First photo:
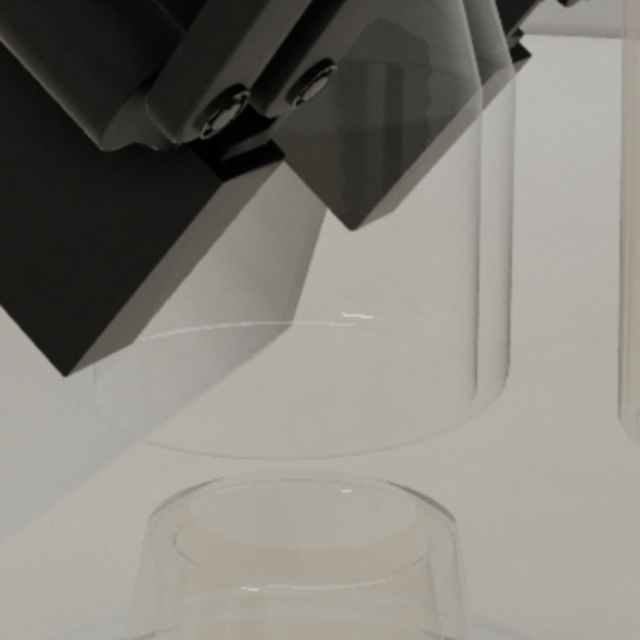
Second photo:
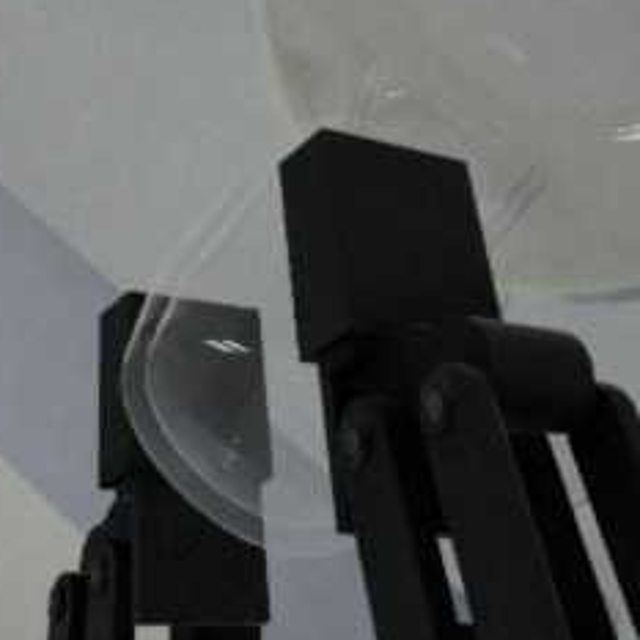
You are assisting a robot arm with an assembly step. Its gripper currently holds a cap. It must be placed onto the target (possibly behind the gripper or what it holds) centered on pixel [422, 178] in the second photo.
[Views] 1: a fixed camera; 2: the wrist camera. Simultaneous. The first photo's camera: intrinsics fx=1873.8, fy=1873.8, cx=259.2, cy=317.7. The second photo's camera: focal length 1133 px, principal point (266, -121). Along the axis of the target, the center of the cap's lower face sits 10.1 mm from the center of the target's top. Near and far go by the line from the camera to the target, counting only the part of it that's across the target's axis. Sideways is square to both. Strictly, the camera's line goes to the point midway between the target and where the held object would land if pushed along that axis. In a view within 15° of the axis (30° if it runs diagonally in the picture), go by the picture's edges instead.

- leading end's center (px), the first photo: (285, 391)
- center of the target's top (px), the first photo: (302, 506)
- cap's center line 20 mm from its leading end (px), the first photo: (281, 135)
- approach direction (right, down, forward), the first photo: [0.00, 0.96, 0.26]
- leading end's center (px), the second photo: (380, 231)
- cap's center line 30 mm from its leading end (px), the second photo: (259, 409)
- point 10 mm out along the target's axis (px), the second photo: (393, 224)
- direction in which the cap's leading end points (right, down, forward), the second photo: [0.49, -0.34, 0.80]
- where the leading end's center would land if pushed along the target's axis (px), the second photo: (410, 185)
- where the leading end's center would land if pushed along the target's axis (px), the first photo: (285, 515)
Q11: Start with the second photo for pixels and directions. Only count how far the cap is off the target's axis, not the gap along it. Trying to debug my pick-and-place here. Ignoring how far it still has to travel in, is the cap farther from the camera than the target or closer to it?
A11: Farther
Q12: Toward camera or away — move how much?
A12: 2.1 mm toward the camera.
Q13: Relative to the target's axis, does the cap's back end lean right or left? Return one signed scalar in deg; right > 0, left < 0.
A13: -1
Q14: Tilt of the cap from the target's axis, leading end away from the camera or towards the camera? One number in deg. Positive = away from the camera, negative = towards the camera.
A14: -1
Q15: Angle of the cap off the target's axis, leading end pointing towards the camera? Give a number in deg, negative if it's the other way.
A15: 1
